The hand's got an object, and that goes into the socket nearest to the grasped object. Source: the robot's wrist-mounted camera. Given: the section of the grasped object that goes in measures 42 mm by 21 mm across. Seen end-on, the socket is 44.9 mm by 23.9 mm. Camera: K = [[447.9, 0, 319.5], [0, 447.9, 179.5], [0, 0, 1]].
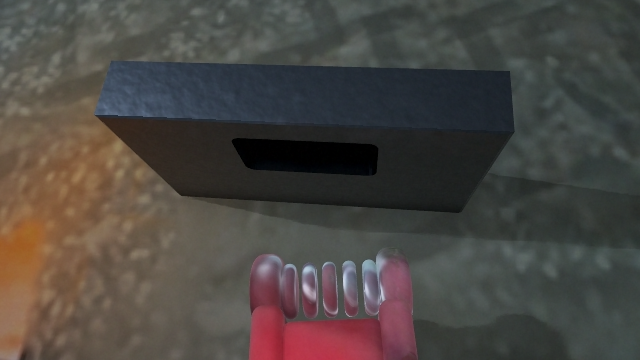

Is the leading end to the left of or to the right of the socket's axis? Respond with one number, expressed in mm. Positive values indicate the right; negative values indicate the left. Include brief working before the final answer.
Leading end at (329, 254), socket at (306, 158)
Gap along the axis ≈ 31.0 mm
Pushed straight in, it lands at (338, 156)
Its miss has a component of 30.8 px to the right
Scale that way ≈ 3.16 px/mm
Offset = 30.8 / 3.16 = 9.7 mm
Answer: +9.7
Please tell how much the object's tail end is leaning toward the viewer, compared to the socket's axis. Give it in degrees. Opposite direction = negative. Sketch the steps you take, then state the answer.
If it were straight, the object would be seen about 77° from end-on
It's seen about 65° from end-on
Its tail end leans 77 - 65 = 12° toward the viewer, so its leading end points away from the viewer
Answer: +12
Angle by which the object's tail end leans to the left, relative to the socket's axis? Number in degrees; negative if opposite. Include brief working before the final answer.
Leading end at (329, 254)
20 mm back along its center line: (332, 324)
If it were straight, that would be at (323, 326)
The difference has a component of 7.9 px to the right
At about 3.75 px/mm, that's 7.9 / 3.75 = 2.1 mm
Its tail end leans asin(2.1 / 20) = 6° that way, so its leading end points to the left
Answer: -6
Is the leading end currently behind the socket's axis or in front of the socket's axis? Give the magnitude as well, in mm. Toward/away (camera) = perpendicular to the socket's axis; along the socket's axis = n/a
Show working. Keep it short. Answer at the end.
Leading end at (329, 254), socket at (306, 158)
Gap along the axis ≈ 31.0 mm
Pushed straight in, it lands at (338, 156)
Its miss has a component of 4.4 px toward the viewer
Scale that way ≈ 1.32 px/mm
Offset = 4.4 / 1.32 = 3.3 mm
Answer: 3.3 mm in front
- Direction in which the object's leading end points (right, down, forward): [-0.02, -0.83, 0.56]
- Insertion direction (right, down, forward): [0.09, -0.92, 0.37]
